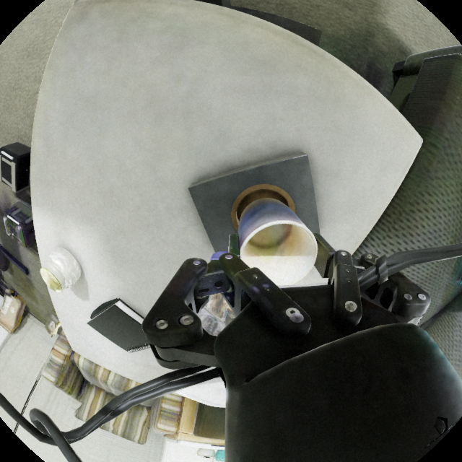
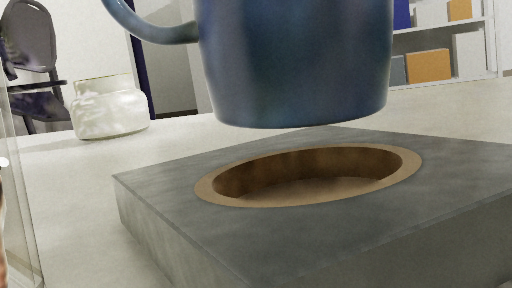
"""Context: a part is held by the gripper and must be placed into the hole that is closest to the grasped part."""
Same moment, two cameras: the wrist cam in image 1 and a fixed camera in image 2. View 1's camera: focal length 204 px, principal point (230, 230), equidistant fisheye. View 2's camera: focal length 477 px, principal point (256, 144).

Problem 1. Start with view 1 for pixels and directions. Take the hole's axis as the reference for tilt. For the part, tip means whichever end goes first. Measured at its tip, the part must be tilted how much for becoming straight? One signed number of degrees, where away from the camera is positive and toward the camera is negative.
-2°
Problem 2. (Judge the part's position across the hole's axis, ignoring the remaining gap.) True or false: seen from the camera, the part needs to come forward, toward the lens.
False
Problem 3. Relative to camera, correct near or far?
Far
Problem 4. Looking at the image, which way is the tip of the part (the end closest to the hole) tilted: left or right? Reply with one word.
left
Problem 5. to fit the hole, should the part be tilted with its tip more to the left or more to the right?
right
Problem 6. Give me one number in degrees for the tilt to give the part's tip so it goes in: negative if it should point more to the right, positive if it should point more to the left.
-4°
